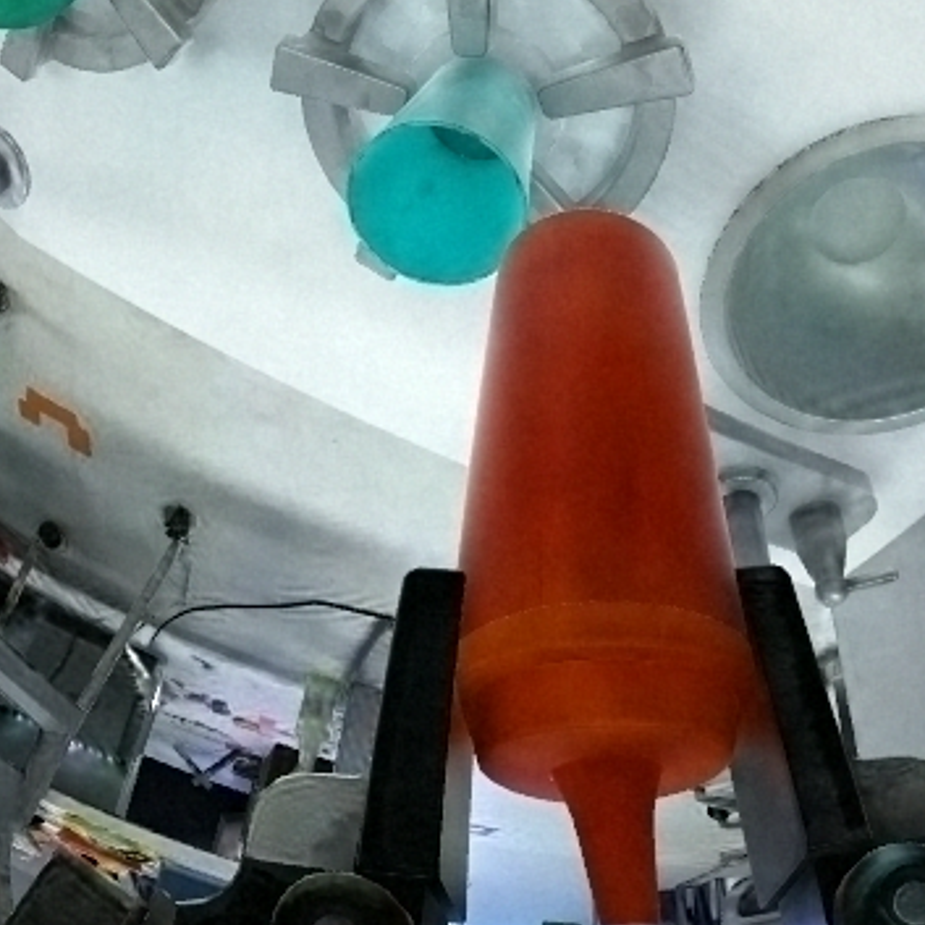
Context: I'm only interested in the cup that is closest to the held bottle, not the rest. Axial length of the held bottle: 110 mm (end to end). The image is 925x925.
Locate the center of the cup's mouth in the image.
(434, 208)
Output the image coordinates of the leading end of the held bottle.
(587, 282)
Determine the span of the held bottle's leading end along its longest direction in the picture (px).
180
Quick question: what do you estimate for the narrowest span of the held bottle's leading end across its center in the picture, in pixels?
144
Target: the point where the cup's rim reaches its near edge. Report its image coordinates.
(452, 129)
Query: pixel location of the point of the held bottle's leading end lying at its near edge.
(615, 208)
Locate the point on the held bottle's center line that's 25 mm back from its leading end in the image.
(585, 372)
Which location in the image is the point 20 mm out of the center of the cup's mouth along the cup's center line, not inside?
(416, 251)
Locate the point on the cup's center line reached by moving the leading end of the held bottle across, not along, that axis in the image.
(388, 319)
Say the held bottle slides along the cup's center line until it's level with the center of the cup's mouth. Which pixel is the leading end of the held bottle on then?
(596, 174)
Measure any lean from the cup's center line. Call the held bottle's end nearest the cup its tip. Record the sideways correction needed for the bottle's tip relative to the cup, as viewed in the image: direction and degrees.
Right, 2°
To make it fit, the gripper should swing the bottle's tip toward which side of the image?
Right
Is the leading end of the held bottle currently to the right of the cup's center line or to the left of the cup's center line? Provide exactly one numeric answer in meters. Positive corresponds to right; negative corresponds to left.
0.037
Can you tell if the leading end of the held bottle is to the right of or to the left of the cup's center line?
right
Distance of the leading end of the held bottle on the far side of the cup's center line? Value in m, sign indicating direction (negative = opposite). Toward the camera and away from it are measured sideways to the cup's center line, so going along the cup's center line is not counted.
-0.022
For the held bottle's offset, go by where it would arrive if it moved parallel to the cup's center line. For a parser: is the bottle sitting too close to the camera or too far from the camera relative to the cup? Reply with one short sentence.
It is too close to the camera.
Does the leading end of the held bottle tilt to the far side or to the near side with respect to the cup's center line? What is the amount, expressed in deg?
1° to the near side
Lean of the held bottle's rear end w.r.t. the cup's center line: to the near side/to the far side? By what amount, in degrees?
1° to the far side
